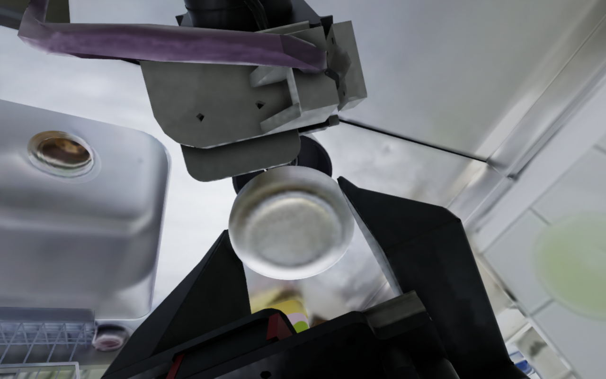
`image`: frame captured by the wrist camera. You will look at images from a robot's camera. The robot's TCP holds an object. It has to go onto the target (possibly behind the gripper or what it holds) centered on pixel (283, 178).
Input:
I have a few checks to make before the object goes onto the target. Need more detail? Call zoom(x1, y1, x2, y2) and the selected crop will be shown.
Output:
zoom(170, 60, 420, 310)
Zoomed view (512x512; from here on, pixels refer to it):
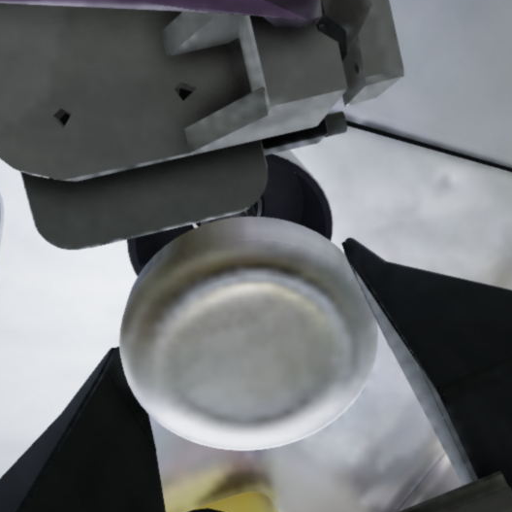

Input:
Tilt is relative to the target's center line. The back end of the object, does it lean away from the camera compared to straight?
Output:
No

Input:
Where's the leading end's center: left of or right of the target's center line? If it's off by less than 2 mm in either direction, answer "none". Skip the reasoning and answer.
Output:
none

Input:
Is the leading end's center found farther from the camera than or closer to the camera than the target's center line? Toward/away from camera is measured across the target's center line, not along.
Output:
farther

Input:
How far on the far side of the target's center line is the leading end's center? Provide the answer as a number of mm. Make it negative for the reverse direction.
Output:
5.3

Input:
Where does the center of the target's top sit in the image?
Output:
(233, 242)

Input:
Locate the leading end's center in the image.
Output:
(249, 329)

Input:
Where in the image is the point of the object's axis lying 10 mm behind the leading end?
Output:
(251, 352)

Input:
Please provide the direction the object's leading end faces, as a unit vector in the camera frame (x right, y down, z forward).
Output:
[-0.09, -0.47, 0.88]

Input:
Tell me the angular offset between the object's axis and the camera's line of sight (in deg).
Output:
34

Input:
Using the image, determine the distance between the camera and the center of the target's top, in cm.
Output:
17.9 cm

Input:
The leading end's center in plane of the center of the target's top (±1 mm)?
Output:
no

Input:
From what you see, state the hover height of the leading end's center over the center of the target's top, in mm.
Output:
32.0

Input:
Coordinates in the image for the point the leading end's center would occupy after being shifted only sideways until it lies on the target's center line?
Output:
(250, 314)

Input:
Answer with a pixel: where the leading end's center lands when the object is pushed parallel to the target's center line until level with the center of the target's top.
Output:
(232, 257)
